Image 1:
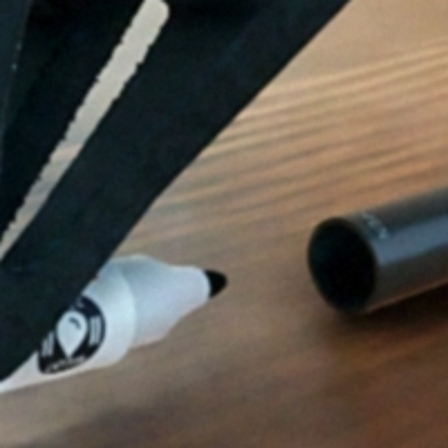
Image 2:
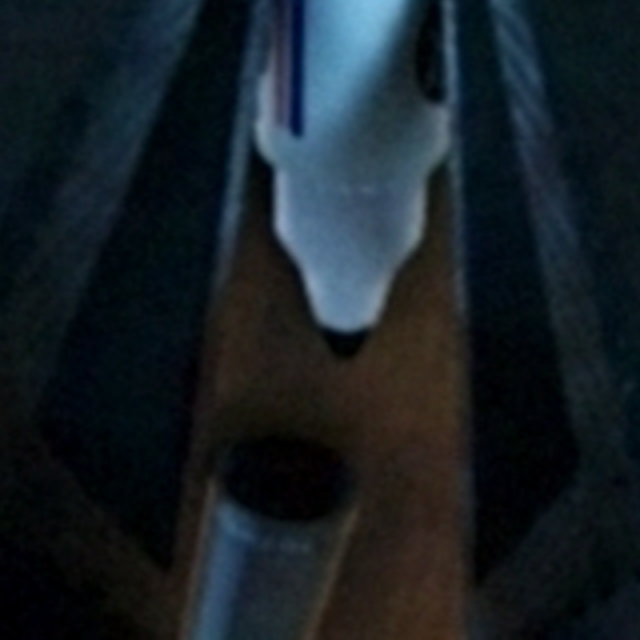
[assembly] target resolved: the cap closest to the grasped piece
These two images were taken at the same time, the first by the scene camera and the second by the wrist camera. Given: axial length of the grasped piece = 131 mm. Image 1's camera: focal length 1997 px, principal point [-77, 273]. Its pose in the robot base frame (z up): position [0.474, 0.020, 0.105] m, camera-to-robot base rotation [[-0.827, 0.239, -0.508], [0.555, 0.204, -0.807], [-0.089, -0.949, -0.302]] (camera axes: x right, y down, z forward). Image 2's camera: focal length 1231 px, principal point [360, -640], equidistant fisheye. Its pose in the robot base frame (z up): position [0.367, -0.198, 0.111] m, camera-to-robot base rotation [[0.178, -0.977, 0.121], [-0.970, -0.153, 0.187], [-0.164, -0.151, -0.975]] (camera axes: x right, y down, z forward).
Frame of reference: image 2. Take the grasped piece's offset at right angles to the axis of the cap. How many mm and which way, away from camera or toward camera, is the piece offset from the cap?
3 mm toward the camera.
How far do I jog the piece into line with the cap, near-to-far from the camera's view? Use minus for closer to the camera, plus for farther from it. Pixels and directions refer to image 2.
+3 mm
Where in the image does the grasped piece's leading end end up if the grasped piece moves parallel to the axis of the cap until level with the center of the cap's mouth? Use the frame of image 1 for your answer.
[330, 246]
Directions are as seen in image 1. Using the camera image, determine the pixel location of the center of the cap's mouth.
[342, 266]
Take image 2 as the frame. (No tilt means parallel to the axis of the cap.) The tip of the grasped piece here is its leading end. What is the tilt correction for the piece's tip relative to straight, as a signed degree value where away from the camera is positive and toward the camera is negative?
-6.6°
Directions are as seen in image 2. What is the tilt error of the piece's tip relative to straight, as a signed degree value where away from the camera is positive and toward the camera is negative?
+6.6°
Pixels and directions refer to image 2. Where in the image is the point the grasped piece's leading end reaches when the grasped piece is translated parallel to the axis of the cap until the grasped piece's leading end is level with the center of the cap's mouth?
[307, 499]
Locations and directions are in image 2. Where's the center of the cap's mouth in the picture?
[287, 478]
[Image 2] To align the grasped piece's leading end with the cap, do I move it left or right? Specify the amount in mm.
Left, 2 mm
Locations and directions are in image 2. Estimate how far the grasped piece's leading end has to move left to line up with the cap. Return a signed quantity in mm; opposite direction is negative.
2
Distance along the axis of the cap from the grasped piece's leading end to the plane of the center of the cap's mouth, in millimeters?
22 mm
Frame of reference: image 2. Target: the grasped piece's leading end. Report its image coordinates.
[344, 357]
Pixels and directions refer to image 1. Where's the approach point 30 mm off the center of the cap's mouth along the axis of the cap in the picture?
[194, 315]
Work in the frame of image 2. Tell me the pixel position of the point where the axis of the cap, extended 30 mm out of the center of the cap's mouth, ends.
[338, 272]
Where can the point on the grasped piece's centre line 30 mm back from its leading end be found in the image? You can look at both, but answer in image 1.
[81, 312]
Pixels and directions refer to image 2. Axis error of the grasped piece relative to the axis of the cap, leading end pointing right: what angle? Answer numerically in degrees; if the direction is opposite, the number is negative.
7.8
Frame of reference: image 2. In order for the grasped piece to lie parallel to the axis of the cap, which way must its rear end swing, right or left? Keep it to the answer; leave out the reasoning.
Right
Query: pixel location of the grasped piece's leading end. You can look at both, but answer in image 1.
[224, 280]
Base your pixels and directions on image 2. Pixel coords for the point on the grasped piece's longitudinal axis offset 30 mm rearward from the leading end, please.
[353, 115]
